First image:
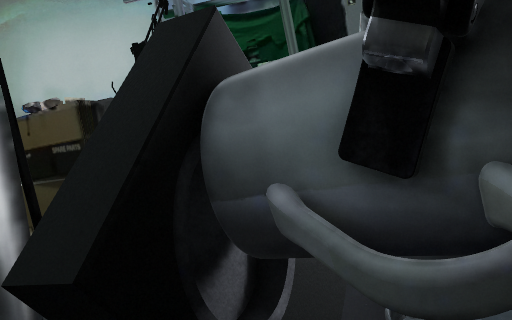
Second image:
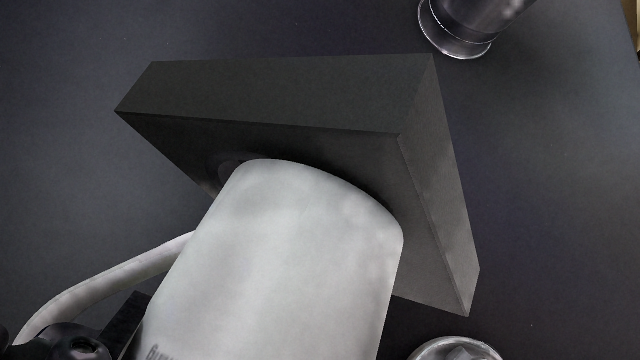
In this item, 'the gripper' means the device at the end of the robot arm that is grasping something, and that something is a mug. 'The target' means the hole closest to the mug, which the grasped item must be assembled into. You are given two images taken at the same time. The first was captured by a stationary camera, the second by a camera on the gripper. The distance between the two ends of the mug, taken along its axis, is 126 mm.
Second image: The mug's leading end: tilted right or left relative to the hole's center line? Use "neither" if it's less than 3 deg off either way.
neither
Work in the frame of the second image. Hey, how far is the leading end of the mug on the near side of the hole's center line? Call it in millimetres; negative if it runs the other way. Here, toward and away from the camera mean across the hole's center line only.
23
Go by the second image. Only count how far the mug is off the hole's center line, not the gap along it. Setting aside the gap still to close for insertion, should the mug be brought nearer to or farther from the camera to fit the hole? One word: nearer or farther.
farther
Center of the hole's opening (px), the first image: (244, 231)
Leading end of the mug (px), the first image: (250, 167)
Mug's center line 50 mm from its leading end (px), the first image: (373, 146)
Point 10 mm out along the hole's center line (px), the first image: (267, 229)
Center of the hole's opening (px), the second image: (292, 208)
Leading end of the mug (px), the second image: (318, 209)
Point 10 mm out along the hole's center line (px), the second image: (283, 228)
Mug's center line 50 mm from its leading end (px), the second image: (265, 335)
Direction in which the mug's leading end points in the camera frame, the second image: [0.36, -0.84, 0.41]
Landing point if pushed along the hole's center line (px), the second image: (321, 202)
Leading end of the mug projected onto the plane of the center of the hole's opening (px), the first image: (243, 168)
